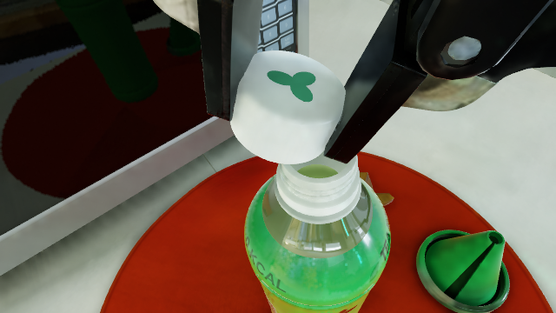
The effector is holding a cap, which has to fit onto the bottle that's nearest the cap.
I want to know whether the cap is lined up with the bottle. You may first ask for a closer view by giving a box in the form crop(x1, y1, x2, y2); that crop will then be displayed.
crop(190, 40, 410, 260)
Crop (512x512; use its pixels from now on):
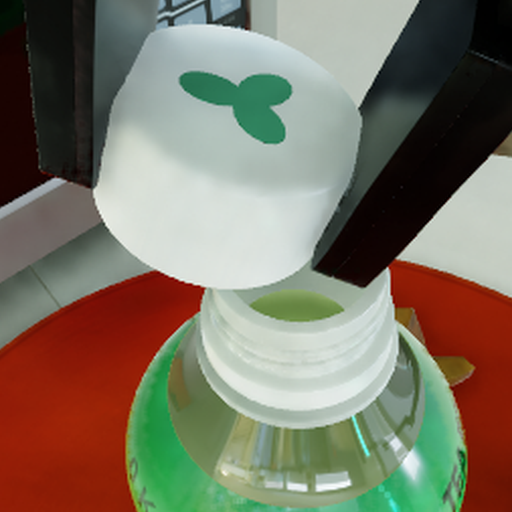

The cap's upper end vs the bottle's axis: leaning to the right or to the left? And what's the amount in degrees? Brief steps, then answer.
Leading end at (209, 198)
10 mm back along its center line: (229, 140)
If it were straight, that would be at (203, 138)
The difference has a component of 25.6 px to the right
At about 8.4 px/mm, that's 25.6 / 8.4 = 3.0 mm
Its upper end leans asin(3.0 / 10) = 17° that way, so its leading end points to the left
Final answer: 17° right

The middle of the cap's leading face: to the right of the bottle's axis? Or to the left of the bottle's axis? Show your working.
Leading end at (209, 198), bottle at (298, 260)
Gap along the axis ≈ 13.3 mm
Pushed straight on, it lands at (216, 264)
Its miss has a component of 81.7 px to the left
Scale that way ≈ 6.98 px/mm
Offset = 81.7 / 6.98 = 11.7 mm
Final answer: Left

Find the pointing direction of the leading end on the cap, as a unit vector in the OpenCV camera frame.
[-0.23, 0.61, 0.76]
